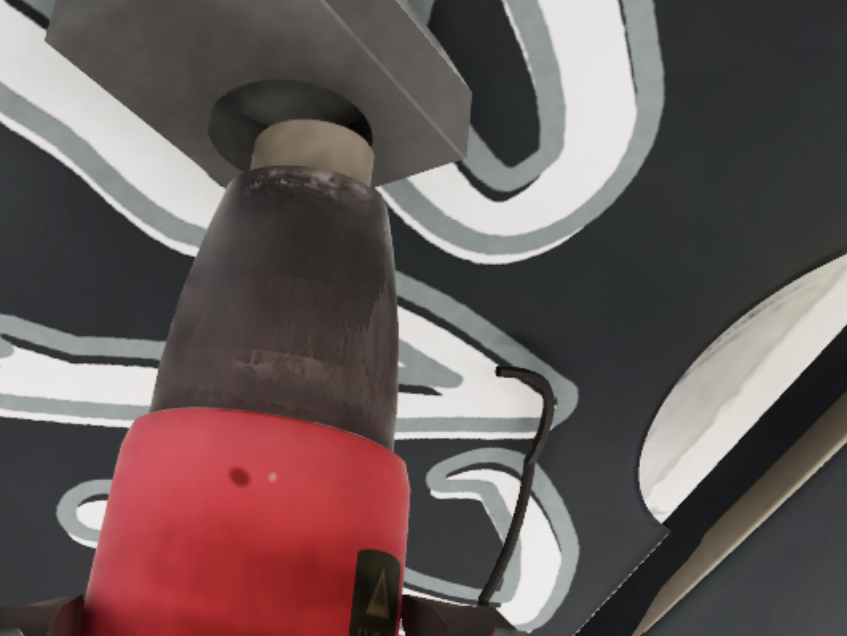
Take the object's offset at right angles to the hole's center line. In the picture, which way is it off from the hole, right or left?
right

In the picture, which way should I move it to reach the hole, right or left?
left

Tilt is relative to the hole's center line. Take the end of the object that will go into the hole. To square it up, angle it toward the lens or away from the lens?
Away from the lens

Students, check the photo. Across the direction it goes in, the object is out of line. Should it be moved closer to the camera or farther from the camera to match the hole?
Farther

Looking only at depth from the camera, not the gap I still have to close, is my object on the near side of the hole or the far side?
It's on the near side.

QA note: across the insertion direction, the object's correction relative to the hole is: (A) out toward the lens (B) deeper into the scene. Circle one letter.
B
